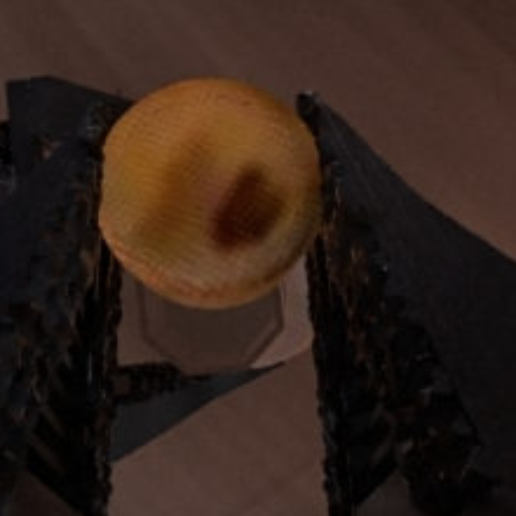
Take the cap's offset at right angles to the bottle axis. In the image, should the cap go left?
Yes
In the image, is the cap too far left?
No
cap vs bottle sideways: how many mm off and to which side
1.6 mm, right
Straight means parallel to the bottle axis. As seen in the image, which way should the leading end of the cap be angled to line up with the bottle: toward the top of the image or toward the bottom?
top
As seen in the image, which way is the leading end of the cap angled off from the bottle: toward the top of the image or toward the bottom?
bottom
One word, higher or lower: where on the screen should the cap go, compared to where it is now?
lower
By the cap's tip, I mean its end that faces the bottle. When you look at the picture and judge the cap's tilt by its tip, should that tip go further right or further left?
The tip should go further right.
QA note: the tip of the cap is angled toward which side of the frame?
Left
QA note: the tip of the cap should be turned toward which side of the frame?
Right
